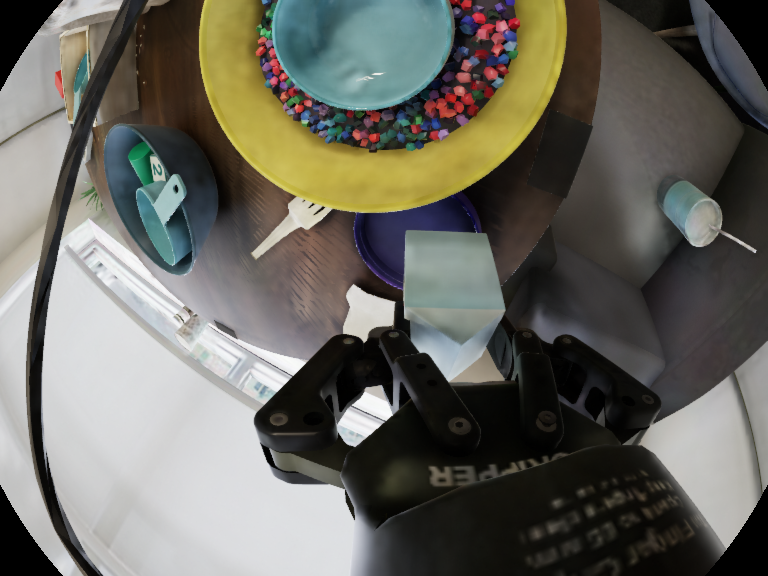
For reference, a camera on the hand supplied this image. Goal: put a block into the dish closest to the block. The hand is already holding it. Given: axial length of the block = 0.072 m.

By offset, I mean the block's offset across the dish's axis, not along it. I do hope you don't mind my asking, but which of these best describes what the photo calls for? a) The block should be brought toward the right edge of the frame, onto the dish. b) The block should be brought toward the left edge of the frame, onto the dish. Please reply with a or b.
b
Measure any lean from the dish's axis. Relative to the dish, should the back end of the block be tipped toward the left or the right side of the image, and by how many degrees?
Toward the left side, 18 degrees
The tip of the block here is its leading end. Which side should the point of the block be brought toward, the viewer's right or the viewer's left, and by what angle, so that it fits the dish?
The viewer's right, 18°
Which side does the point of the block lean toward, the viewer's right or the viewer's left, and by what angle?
The viewer's left, 18°
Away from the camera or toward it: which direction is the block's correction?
Away from the camera.
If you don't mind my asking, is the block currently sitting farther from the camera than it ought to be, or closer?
closer
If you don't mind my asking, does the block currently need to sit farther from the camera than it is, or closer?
farther
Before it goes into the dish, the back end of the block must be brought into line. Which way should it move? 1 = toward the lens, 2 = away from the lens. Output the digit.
1
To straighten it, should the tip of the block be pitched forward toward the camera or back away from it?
The tip should be pitched back away from the camera.
